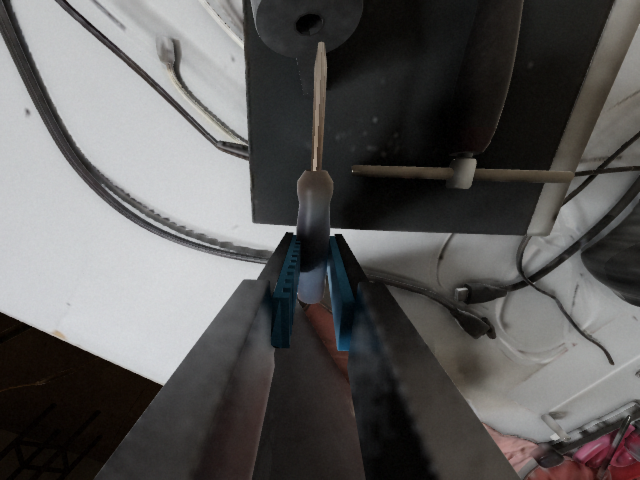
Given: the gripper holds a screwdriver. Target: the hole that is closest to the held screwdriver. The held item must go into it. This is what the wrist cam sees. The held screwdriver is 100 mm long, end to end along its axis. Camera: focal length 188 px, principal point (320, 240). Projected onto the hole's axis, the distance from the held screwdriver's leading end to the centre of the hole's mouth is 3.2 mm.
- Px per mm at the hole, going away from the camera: 2.8
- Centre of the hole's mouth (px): (309, 25)
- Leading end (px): (321, 41)
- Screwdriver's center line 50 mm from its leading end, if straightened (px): (338, 209)
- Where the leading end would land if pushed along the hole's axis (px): (320, 27)
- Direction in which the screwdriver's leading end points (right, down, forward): [0.05, -0.89, -0.45]
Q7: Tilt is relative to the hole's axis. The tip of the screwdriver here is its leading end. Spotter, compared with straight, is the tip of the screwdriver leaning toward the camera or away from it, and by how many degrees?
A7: Toward the camera, 8°
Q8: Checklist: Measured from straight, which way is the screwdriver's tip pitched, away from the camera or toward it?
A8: The tip is pitched 8° toward the camera.
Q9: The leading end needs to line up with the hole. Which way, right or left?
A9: Left
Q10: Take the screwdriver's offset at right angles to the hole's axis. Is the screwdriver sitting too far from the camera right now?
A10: Yes
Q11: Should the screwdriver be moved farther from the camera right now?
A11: No
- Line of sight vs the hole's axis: 59°
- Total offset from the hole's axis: 3.5 mm
